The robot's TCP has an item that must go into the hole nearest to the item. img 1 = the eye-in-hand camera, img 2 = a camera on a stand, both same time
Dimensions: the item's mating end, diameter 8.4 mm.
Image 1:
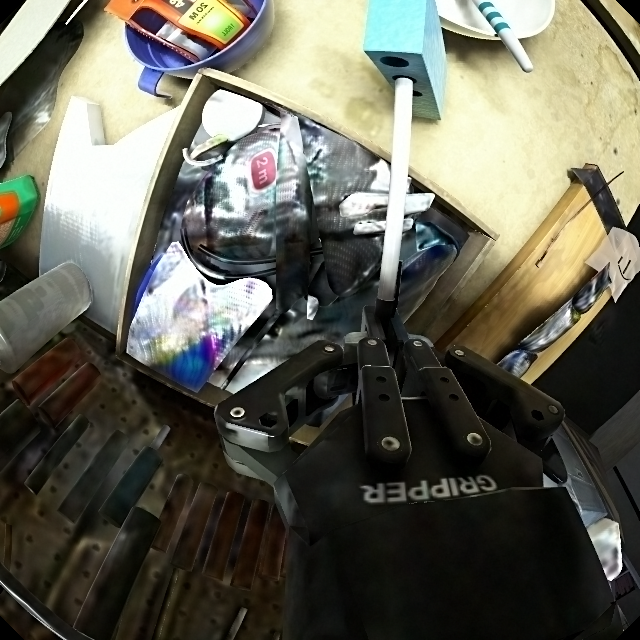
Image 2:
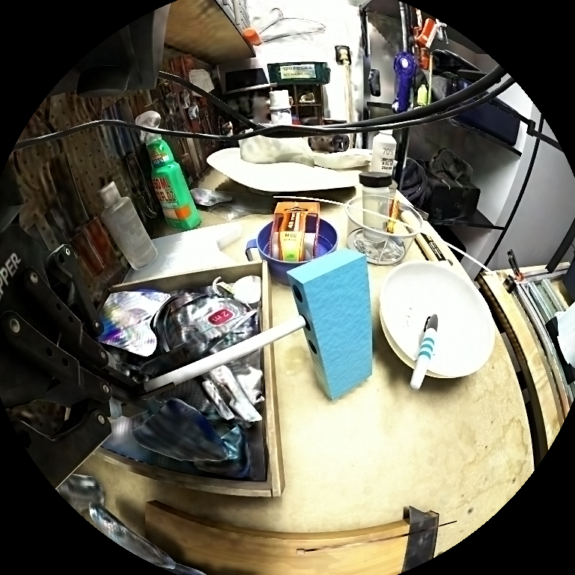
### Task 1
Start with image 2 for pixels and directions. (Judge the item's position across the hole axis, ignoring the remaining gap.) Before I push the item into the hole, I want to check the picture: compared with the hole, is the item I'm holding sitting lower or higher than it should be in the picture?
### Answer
higher
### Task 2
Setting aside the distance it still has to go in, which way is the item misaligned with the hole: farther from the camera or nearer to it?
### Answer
Nearer
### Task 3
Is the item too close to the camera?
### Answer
Yes.
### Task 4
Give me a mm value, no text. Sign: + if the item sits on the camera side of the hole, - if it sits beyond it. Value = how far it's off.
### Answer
2.6
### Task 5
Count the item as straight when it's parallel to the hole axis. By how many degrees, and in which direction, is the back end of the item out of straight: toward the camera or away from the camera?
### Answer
7°, toward the camera
